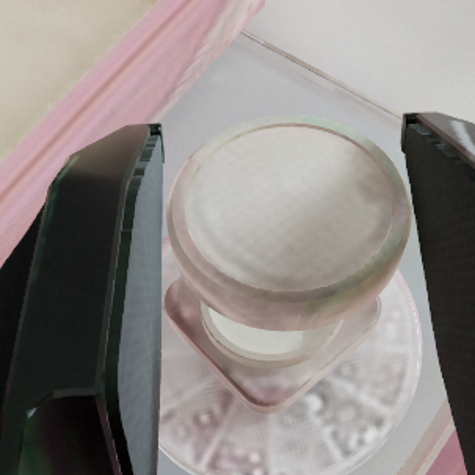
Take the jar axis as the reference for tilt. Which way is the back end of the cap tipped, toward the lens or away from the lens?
Away from the lens
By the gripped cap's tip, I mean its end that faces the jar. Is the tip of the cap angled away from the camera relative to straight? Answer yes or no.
no
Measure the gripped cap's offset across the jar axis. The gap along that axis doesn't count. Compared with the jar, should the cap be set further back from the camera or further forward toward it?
Further back
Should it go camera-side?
No.
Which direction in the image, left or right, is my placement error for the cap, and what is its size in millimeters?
Right, 1.5 mm
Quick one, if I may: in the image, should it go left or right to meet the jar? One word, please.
left
